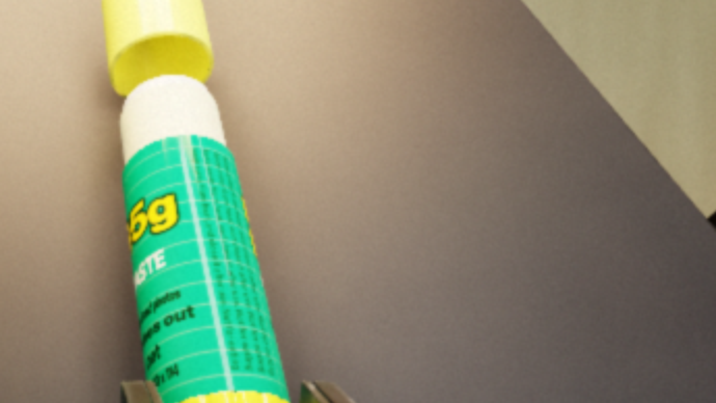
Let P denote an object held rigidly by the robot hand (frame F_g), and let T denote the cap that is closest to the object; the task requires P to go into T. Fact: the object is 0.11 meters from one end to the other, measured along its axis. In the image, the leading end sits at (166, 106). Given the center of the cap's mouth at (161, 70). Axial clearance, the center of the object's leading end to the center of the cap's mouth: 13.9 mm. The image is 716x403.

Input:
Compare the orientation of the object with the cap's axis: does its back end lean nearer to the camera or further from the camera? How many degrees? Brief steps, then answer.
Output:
Leading end at (166, 106)
50 mm back along its center line: (192, 253)
If it were straight, that would be at (190, 263)
The difference has a component of 9.1 px nearer to the camera
At about 1.92 px/mm, that's 9.1 / 1.92 = 4.7 mm
Its back end leans asin(4.7 / 50) = 5° that way, so its leading end points further from the camera
Answer: Nearer, 5°
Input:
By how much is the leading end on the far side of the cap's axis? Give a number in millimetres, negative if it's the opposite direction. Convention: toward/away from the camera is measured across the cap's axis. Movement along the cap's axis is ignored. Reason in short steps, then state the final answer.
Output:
Leading end at (166, 106), cap at (161, 70)
Gap along the axis ≈ 13.9 mm
Pushed straight in, it lands at (160, 69)
Its miss has a component of 1.2 px nearer to the camera
Scale that way ≈ 2.34 px/mm
Offset = 1.2 / 2.34 = 0.5 mm
Answer: -0.5
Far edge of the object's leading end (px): (171, 136)
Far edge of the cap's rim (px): (166, 101)
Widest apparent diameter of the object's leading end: 90 px
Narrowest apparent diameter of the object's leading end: 63 px
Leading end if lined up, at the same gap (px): (167, 107)
